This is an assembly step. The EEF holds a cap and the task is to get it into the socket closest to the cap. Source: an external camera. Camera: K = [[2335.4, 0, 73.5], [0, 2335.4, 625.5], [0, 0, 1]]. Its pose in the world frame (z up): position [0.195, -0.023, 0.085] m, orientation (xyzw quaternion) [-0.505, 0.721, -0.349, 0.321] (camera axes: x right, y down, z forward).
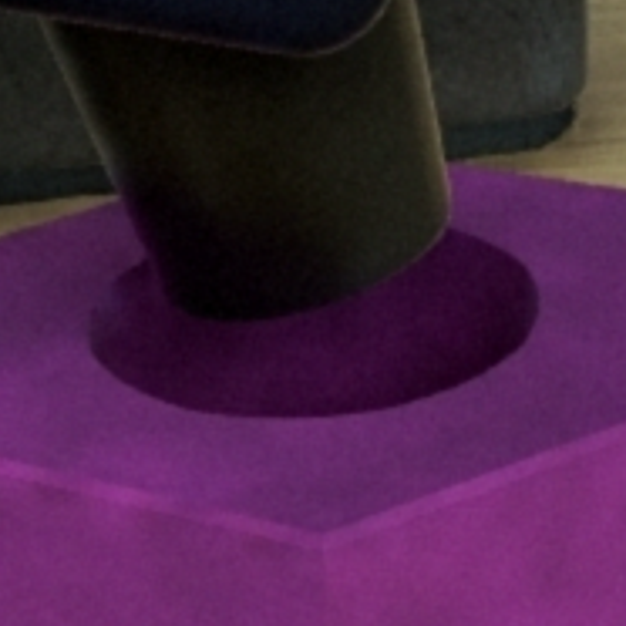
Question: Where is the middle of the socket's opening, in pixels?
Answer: (311, 309)

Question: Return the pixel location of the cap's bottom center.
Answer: (306, 247)

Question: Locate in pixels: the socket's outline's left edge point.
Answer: (86, 325)

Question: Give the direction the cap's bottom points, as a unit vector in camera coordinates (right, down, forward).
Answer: [0.33, 0.80, 0.51]

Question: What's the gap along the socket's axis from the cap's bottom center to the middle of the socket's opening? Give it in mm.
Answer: 3 mm

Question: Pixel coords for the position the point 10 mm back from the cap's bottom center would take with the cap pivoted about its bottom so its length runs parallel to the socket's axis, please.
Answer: (294, 56)

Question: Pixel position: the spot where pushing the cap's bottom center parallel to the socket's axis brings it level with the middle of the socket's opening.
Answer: (309, 305)

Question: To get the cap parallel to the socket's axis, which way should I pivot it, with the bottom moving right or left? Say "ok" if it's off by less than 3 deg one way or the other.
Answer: left

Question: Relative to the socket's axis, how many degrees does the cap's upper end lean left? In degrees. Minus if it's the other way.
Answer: 13

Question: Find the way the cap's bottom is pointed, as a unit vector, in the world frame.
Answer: [-0.08, -0.21, -0.98]

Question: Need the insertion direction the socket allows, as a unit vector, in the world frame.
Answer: [0.00, 0.00, -1.00]

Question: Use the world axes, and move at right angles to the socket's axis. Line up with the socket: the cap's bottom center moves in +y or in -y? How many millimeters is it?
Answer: 0 mm
